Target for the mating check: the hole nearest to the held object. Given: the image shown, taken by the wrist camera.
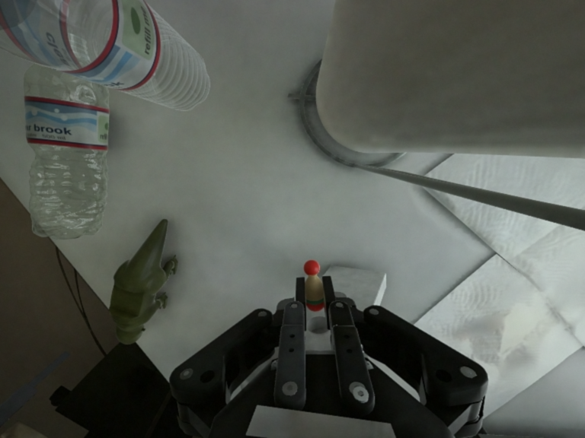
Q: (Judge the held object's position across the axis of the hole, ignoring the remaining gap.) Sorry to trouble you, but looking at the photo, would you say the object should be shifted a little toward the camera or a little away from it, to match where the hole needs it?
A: away
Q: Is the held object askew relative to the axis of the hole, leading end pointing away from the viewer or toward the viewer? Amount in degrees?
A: 1° away
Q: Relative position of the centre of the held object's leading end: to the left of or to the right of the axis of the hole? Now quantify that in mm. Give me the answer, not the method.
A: 1 mm left
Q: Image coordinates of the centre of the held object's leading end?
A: [315, 307]
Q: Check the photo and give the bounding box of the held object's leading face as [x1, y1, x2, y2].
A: [307, 301, 324, 312]
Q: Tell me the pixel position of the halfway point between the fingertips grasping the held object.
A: [314, 286]
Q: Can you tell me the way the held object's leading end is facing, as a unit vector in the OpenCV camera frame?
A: [0.11, 0.95, 0.28]
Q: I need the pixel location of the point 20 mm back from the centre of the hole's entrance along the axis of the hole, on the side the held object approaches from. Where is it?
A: [316, 303]
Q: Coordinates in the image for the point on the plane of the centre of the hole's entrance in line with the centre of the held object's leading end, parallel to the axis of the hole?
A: [318, 331]
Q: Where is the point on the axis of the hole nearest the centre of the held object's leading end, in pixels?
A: [316, 300]
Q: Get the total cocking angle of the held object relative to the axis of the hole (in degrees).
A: 1
